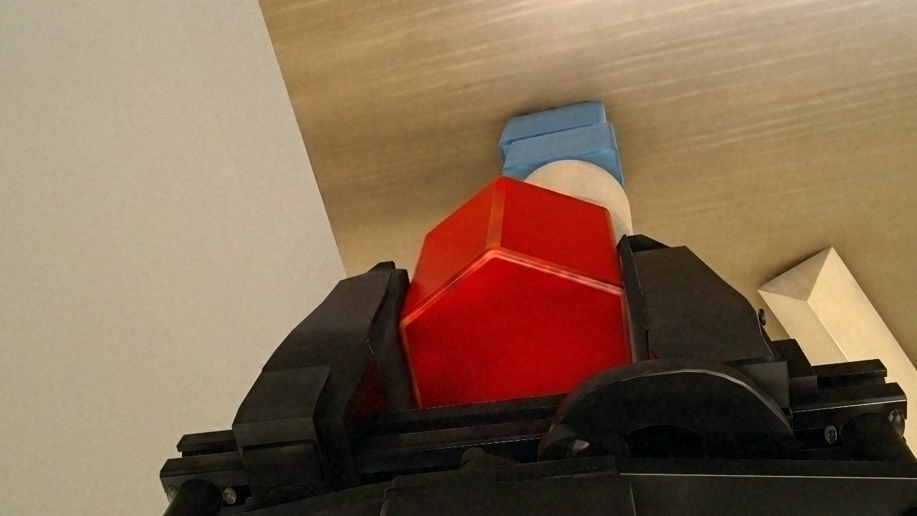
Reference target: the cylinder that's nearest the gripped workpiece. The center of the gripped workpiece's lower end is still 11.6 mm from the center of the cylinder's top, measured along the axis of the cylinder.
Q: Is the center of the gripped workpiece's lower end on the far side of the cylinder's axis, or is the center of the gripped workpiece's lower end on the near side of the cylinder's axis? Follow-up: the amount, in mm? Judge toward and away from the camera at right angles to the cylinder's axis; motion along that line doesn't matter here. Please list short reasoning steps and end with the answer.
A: Leading end at (522, 270), cylinder at (567, 259)
Gap along the axis ≈ 11.6 mm
Pushed straight on, it lands at (526, 249)
Its miss has a component of 4.6 px to the near side
Scale that way ≈ 4.22 px/mm
Offset = 4.6 / 4.22 = 1.1 mm
Answer: near side, 1.1 mm
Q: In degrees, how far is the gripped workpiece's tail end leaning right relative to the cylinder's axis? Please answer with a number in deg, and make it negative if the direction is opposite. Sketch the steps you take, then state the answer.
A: Leading end at (522, 270)
30 mm back along its center line: (518, 338)
If it were straight, that would be at (509, 337)
The difference has a component of 9.6 px right
At about 5.71 px/mm, that's 9.6 / 5.71 = 1.7 mm
Its tail end leans asin(1.7 / 30) = 3° that way, so its leading end points left
Answer: 3
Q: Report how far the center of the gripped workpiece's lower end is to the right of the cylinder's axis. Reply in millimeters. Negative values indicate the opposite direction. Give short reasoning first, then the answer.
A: Leading end at (522, 270), cylinder at (567, 259)
Gap along the axis ≈ 11.6 mm
Pushed straight on, it lands at (526, 249)
Its miss has a component of 42.4 px left
Scale that way ≈ 4.59 px/mm
Offset = 42.4 / 4.59 = 9.2 mm
Answer: -9.2
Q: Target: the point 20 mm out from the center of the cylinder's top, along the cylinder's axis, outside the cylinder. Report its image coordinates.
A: (564, 298)
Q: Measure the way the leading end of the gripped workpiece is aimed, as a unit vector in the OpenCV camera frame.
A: [0.09, -0.38, 0.92]
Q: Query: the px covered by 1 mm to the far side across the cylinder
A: 4.2
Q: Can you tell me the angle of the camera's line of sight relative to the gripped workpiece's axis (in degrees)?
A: 23°
